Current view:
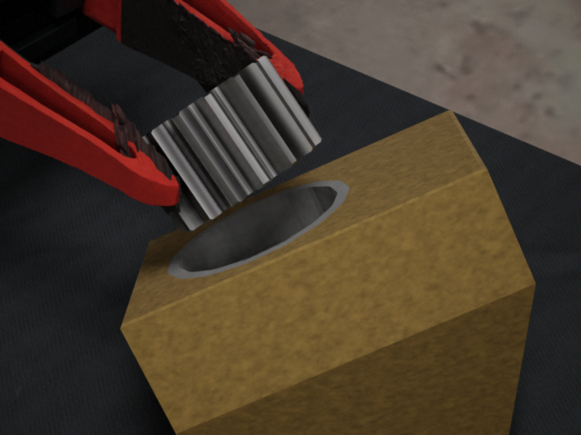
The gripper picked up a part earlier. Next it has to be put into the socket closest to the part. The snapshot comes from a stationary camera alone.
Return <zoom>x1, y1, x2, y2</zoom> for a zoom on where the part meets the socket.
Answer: <zoom>130, 80, 440, 390</zoom>
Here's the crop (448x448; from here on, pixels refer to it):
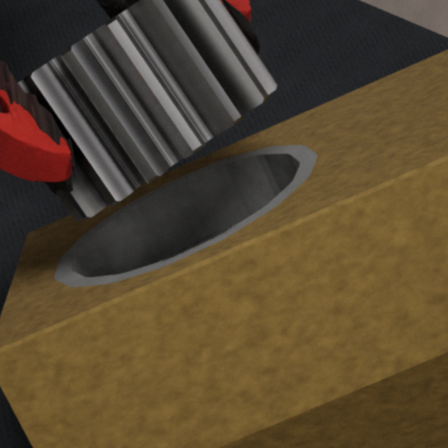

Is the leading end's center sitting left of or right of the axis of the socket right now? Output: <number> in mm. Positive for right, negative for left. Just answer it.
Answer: 3.4

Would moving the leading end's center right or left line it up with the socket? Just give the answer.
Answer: Left

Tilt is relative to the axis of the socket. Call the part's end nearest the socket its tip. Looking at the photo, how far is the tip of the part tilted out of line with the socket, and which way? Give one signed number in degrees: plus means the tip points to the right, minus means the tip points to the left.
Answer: 8°

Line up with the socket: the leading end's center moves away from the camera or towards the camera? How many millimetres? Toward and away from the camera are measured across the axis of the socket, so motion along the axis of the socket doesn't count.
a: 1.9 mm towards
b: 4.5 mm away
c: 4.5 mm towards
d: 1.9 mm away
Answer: d

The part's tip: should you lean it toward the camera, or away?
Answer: away
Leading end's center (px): (177, 153)
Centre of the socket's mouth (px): (184, 213)
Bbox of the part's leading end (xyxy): [76, 86, 277, 222]
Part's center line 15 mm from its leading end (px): (128, 82)
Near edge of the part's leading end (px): (179, 163)
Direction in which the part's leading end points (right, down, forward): [0.56, 0.82, 0.11]
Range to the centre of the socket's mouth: 32.7 cm
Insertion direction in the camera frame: [0.41, 0.87, 0.26]
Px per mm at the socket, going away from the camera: 1.5
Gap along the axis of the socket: 10.7 mm
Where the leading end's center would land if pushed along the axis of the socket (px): (203, 207)
